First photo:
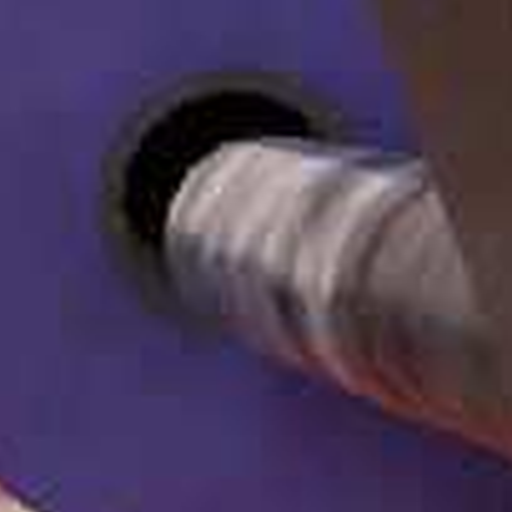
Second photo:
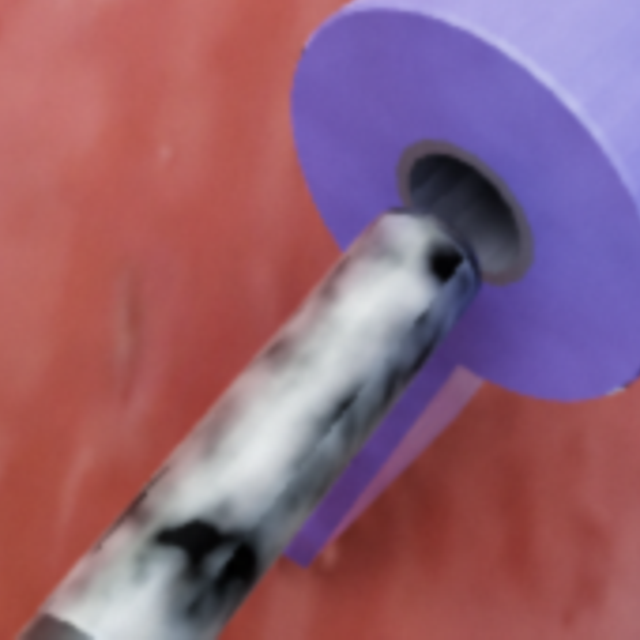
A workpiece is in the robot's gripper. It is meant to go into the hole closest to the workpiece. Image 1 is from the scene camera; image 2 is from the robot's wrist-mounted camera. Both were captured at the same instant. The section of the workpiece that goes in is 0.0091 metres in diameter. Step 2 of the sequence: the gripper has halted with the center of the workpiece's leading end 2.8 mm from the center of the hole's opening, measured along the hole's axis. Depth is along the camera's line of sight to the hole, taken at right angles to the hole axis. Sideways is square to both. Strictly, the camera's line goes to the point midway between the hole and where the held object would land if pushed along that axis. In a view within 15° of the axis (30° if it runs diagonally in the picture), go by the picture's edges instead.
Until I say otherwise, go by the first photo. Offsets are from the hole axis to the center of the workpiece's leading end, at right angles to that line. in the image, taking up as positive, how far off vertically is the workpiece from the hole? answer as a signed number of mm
-1.2 mm
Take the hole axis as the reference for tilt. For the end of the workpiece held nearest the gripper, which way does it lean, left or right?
right
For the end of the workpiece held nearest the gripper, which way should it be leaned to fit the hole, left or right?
left
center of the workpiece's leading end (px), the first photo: (261, 236)
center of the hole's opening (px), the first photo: (233, 203)
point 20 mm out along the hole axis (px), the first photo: (267, 261)
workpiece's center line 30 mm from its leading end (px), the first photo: (410, 280)
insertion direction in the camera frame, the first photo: [0.09, -0.12, 0.99]
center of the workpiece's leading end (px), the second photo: (434, 247)
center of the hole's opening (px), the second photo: (463, 213)
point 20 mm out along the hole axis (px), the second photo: (274, 382)
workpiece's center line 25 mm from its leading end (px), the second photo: (224, 506)
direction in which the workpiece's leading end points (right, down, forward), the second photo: [0.51, -0.59, 0.62]
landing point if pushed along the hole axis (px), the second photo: (458, 225)
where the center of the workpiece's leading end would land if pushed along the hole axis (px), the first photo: (256, 229)
